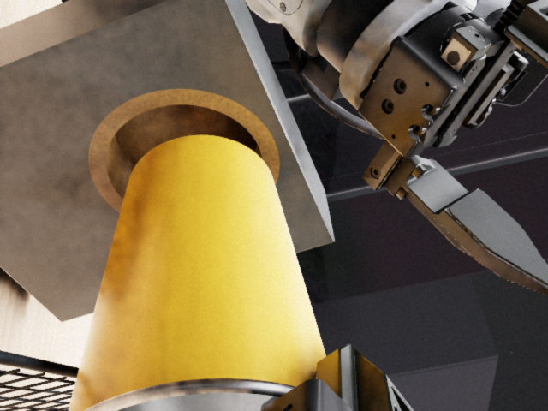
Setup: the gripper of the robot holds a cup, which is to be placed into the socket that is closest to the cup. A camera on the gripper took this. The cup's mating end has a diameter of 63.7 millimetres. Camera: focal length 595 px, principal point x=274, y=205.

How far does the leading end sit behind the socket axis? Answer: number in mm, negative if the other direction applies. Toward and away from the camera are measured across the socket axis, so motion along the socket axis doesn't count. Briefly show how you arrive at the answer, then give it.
Leading end at x=202, y=189, socket at x=185, y=169
Gap along the axis ≈ 8.8 mm
Pushed straight in, it lands at x=202, y=175
Its miss has a component of 5.1 px away from the viewer
Scale that way ≈ 1.81 px/mm
Offset = 5.1 / 1.81 = 2.8 mm
So: 2.8
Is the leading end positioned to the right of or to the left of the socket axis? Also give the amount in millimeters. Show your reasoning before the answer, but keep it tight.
Leading end at x=202, y=189, socket at x=185, y=169
Gap along the axis ≈ 8.8 mm
Pushed straight in, it lands at x=202, y=175
Its miss has a component of 16.8 px to the right
Scale that way ≈ 2.41 px/mm
Offset = 16.8 / 2.41 = 7.0 mm
So: Right, 7.0 mm
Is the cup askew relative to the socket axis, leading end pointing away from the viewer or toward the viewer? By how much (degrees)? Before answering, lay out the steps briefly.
Leading end at x=202, y=189
50 mm back along its center line: x=204, y=285
If it were straight, that would be at x=200, y=285
The difference has a component of 0.3 px away from the viewer
At about 1.8 px/mm, that's 0.3 / 1.8 = 0.2 mm
Its rear end leans asin(0.2 / 50) = 0° that way
So: 0°
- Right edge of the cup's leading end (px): x=272, y=190
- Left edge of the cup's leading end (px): x=129, y=187
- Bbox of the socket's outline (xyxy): [106, 105, 262, 223]
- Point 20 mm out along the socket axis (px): x=184, y=202
